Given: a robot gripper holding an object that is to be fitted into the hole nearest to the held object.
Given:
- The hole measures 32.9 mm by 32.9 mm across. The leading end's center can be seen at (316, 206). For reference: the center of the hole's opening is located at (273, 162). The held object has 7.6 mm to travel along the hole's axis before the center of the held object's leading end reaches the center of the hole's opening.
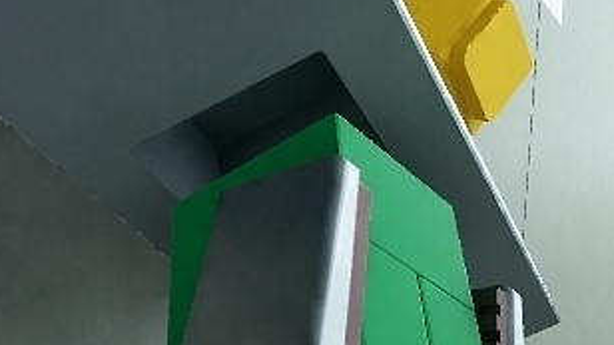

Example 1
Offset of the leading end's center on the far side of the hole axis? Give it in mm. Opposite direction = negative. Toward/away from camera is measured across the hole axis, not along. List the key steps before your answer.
Leading end at (316, 206), hole at (273, 162)
Gap along the axis ≈ 7.6 mm
Pushed straight in, it lands at (306, 171)
Its miss has a component of 17.1 px to the far side
Scale that way ≈ 4.1 px/mm
Offset = 17.1 / 4.1 = 4.2 mm
=> 4.2

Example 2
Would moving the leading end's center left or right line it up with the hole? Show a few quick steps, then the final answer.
Leading end at (316, 206), hole at (273, 162)
Gap along the axis ≈ 7.6 mm
Pushed straight in, it lands at (306, 171)
Its miss has a component of 28.9 px right
Scale that way ≈ 6.2 px/mm
Offset = 28.9 / 6.2 = 4.7 mm
=> left

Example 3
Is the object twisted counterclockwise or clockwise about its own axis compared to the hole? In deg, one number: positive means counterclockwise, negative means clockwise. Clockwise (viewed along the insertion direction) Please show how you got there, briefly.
Across its leading end, its midline runs from (241, 245) to (399, 162)
Matched to the hole, that would run from (227, 235) to (410, 175)
So it's rolled about 14° counterclockwise
=> 14

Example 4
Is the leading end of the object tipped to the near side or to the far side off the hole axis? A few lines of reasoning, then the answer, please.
Leading end at (316, 206)
10 mm back along its center line: (320, 260)
If it were straight, that would be at (330, 256)
The difference has a component of 1.8 px to the far side
At about 3.82 px/mm, that's 1.8 / 3.82 = 0.5 mm
Its back end leans asin(0.5 / 10) = 3° that way, so its leading end points to the near side
=> near side

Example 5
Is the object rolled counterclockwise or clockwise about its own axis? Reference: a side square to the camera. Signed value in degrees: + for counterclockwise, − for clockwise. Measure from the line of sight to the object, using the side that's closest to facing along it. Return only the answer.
35

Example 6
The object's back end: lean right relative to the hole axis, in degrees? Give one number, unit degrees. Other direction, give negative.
-9

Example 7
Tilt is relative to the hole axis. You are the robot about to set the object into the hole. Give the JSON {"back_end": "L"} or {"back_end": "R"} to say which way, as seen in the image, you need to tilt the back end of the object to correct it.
{"back_end": "R"}

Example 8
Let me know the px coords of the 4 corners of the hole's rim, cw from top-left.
(126, 150), (321, 49), (401, 172), (235, 252)

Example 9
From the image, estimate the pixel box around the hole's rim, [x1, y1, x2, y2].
[126, 49, 401, 252]

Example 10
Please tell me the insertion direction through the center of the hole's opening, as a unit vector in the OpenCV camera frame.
[-0.23, -0.72, 0.66]

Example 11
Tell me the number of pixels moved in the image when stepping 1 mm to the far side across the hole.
4.2

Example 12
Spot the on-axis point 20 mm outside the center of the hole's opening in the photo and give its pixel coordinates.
(298, 262)

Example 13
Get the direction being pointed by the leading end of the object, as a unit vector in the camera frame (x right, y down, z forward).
[-0.09, -0.78, 0.62]
